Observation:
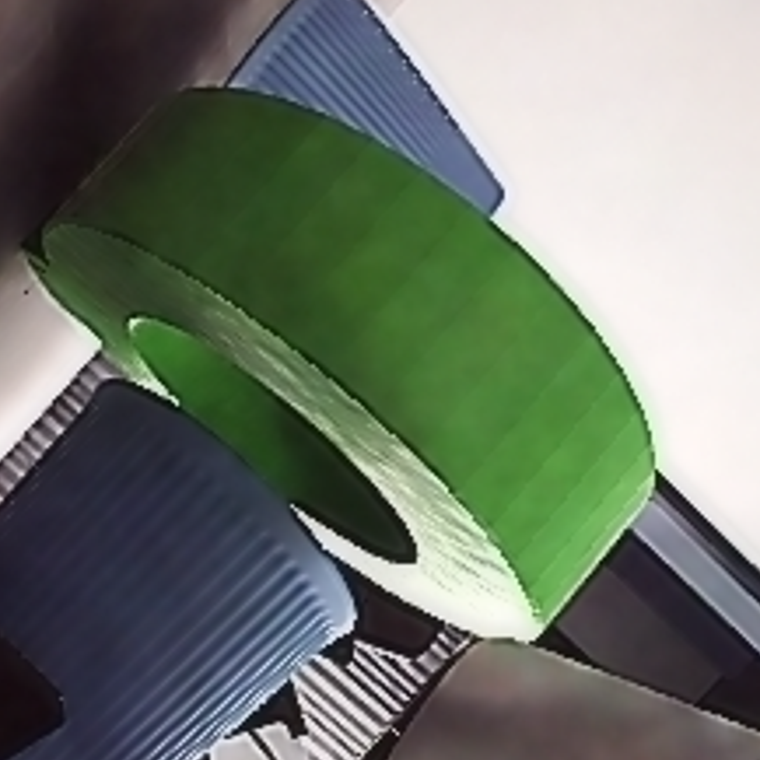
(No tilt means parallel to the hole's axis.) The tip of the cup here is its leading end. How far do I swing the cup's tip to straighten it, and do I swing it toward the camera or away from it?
9°, toward the camera

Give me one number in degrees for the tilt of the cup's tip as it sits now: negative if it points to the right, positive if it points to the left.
-4°

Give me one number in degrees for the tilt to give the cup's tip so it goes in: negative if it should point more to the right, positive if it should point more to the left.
+4°

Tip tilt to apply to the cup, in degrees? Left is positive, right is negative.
+4°

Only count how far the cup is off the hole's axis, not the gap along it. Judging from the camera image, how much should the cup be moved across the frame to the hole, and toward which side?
1.3 mm toward the left
